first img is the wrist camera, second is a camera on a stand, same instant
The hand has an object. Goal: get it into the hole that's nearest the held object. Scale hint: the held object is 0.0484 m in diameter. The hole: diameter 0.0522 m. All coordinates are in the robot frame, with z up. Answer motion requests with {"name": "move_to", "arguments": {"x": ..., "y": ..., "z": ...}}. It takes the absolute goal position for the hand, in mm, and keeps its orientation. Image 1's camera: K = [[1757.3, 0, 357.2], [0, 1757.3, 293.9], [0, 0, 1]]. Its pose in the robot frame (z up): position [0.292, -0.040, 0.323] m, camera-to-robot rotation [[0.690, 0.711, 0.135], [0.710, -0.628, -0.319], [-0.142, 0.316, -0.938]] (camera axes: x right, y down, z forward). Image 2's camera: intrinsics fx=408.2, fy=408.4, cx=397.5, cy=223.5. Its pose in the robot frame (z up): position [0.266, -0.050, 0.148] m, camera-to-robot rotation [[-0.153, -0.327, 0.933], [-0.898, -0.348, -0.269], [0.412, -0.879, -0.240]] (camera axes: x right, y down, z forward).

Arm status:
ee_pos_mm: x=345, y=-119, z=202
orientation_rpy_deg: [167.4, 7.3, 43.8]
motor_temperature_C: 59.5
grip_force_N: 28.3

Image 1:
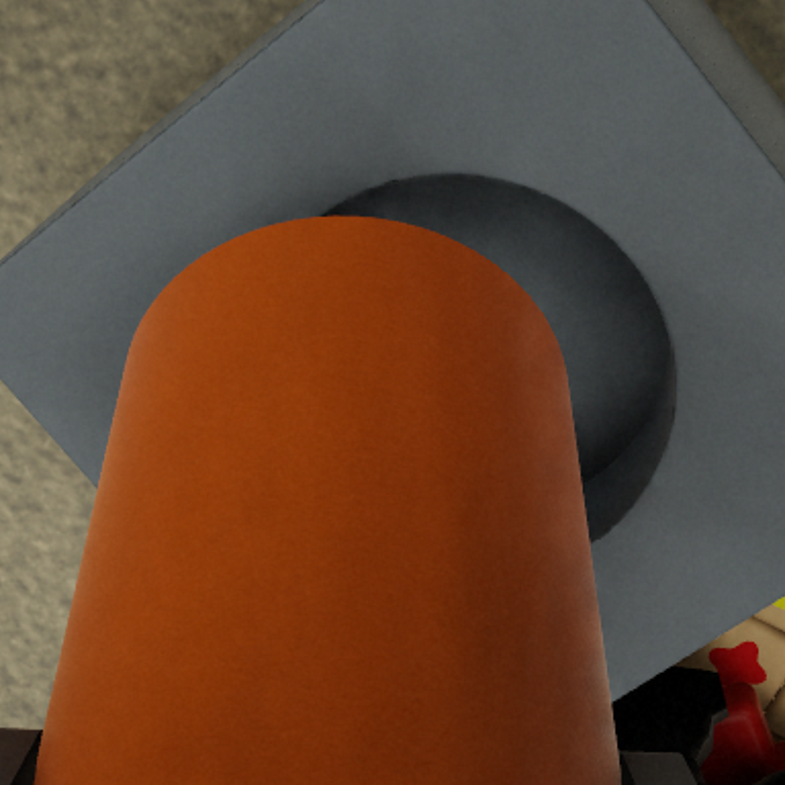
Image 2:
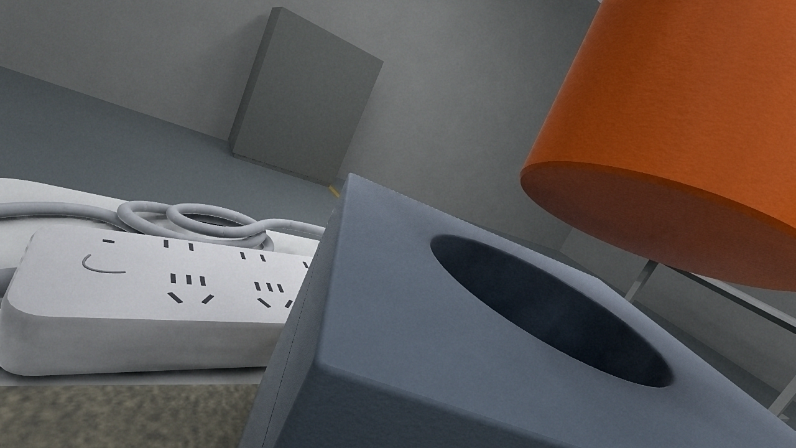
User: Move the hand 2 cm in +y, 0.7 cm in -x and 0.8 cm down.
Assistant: {"name": "move_to", "arguments": {"x": 338, "y": -99, "z": 194}}
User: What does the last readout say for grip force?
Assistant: 28.3 N
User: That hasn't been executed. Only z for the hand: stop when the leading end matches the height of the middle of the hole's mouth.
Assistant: {"name": "move_to", "arguments": {"x": 345, "y": -119, "z": 181}}
